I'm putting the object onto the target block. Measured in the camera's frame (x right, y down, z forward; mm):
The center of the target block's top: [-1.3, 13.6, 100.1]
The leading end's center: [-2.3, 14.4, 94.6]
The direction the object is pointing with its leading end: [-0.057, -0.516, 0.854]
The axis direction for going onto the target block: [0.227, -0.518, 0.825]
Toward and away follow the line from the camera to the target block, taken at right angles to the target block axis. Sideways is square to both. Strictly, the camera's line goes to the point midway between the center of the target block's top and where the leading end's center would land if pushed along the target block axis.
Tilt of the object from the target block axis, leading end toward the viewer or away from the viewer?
away
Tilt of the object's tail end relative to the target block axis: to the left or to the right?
right
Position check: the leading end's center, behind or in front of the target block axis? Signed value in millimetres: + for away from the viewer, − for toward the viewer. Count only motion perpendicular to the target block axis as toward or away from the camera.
-2.2
